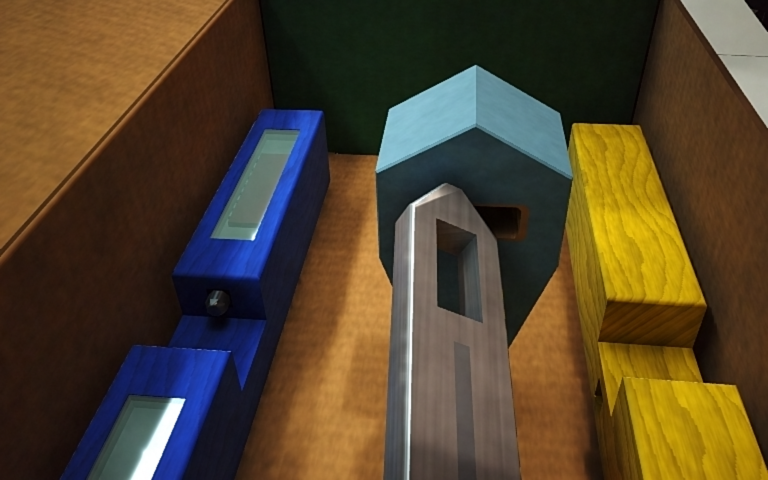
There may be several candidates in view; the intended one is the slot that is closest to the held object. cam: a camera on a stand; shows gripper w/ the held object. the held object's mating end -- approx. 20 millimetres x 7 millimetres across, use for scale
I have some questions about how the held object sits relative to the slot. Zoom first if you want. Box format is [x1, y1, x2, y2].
[170, 40, 610, 480]
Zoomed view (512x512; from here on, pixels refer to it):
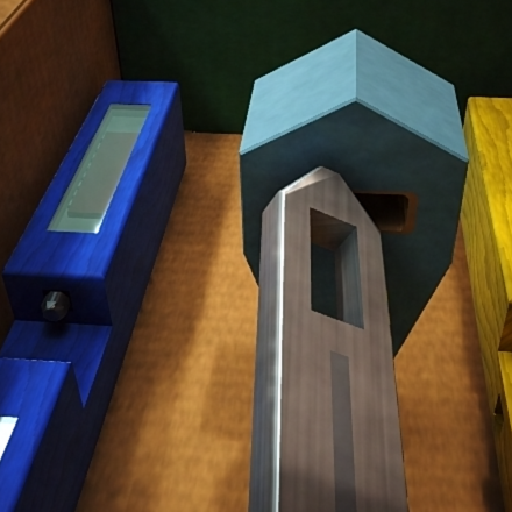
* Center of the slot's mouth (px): (349, 211)
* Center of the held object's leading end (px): (321, 180)
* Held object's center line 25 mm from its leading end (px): (324, 286)
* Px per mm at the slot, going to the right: 5.4
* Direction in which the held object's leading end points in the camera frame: [0.04, -0.71, 0.70]
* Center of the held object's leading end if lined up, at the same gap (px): (349, 216)
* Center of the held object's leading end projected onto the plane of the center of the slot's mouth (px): (321, 175)
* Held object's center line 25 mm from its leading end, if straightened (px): (315, 271)
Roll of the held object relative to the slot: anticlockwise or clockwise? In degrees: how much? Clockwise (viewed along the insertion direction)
29° clockwise
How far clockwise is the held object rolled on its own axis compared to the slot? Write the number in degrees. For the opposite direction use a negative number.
29
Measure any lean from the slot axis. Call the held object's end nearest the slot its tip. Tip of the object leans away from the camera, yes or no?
No
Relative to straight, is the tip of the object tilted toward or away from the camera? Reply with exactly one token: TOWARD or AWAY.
TOWARD
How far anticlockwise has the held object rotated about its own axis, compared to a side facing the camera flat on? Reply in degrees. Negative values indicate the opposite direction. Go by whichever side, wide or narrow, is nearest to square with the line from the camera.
-32
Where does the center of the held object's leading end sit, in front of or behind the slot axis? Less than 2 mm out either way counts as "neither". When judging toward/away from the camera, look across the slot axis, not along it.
In front
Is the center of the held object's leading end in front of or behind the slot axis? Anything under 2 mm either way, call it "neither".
In front
